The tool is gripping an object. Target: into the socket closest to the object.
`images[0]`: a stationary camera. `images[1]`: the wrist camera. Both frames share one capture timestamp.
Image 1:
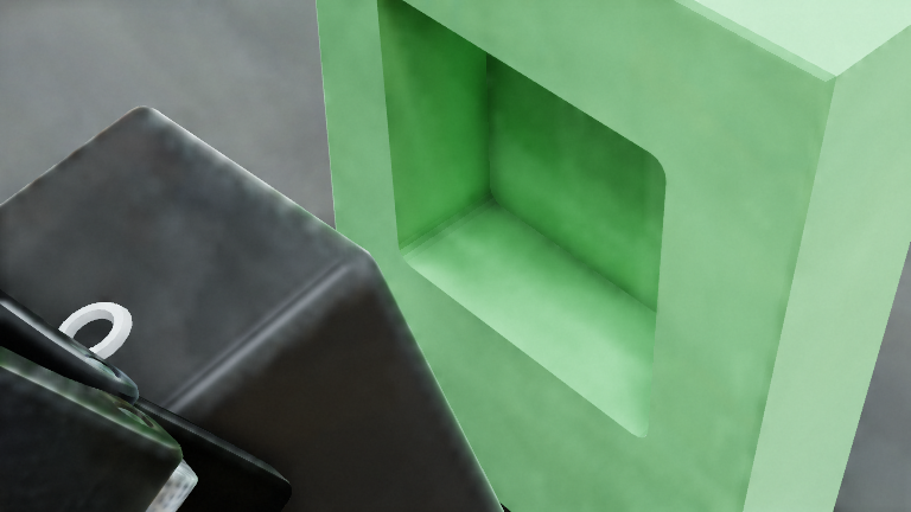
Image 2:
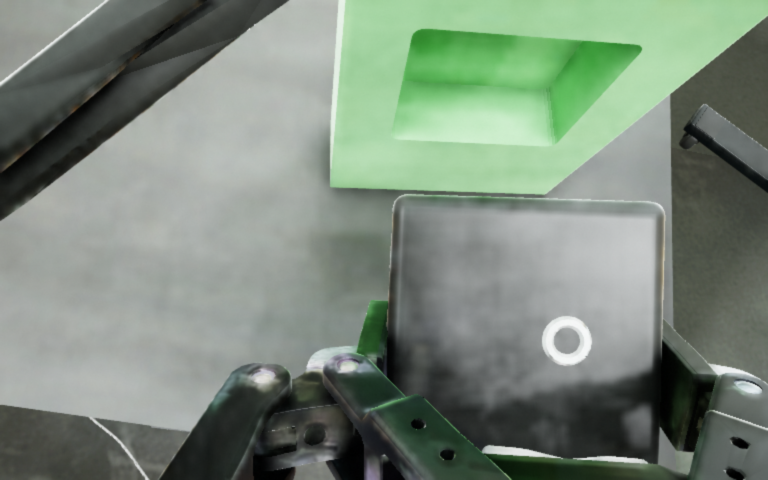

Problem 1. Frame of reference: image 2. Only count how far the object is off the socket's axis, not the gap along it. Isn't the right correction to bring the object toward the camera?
No
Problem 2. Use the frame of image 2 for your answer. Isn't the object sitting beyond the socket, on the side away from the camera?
No
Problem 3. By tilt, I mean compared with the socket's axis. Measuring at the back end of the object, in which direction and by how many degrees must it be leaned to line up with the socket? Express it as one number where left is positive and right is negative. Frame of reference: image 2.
-6°
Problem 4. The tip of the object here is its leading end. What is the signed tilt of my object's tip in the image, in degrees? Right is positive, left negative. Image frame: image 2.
6°
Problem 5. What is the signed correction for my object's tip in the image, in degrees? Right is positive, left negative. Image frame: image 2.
-6°
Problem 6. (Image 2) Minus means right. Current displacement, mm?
-1.1 mm
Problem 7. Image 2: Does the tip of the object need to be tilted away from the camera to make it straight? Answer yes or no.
yes
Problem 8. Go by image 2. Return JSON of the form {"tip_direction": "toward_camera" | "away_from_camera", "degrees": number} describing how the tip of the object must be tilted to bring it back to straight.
{"tip_direction": "away_from_camera", "degrees": 11}
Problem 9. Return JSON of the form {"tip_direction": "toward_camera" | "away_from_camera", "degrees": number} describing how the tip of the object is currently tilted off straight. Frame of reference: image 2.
{"tip_direction": "toward_camera", "degrees": 11}
